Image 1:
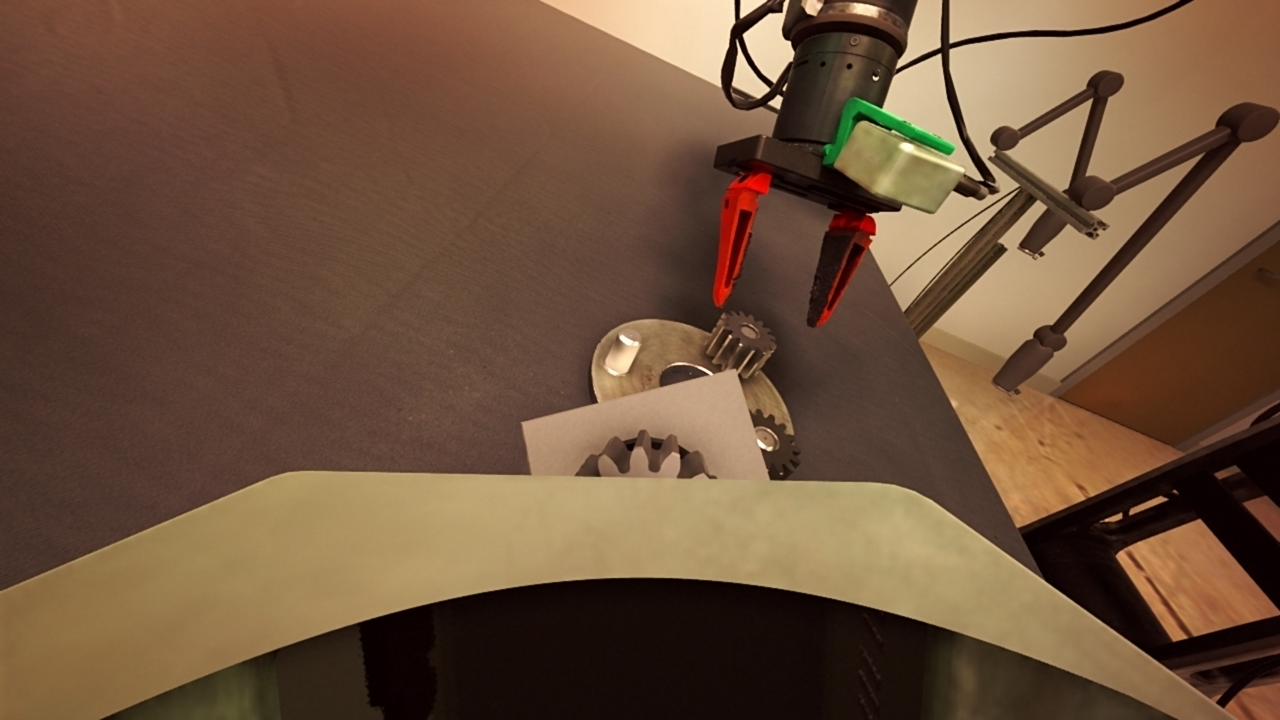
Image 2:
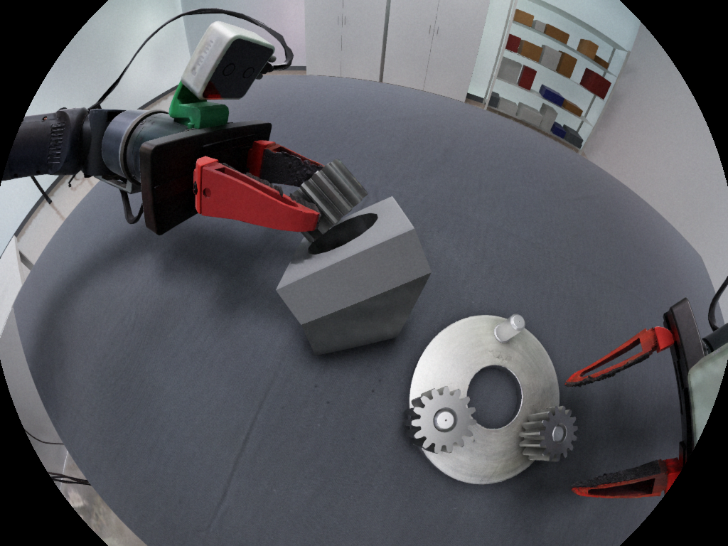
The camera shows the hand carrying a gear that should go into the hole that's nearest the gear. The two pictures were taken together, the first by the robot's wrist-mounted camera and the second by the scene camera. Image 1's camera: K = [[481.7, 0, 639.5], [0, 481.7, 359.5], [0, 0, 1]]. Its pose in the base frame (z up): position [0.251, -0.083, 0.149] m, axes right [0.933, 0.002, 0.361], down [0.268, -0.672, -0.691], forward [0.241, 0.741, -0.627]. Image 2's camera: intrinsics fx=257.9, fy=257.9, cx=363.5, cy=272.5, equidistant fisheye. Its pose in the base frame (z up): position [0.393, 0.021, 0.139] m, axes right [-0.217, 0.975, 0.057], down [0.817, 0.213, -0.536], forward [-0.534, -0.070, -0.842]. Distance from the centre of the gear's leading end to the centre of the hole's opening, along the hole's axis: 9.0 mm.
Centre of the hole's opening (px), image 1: x=645, y=512
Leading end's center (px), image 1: x=646, y=504
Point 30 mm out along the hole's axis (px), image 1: x=643, y=519
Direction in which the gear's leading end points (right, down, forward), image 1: [0.05, -0.02, 1.00]
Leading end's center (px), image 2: x=338, y=217
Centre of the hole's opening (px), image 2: x=342, y=232
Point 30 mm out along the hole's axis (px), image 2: x=317, y=185
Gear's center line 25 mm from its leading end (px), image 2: x=309, y=183
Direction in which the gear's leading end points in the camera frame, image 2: [0.64, 0.71, 0.30]
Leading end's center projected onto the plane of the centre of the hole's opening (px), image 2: x=345, y=230
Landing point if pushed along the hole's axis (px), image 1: x=647, y=502
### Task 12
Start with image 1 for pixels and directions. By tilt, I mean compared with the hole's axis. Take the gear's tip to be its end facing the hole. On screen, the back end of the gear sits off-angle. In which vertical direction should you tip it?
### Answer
Up
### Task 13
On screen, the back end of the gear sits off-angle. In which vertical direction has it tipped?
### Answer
Down
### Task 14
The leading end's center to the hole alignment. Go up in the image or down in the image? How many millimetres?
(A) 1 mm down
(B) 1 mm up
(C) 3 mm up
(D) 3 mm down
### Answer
D
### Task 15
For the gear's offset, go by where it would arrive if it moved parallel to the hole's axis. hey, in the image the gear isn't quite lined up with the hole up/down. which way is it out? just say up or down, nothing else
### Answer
up
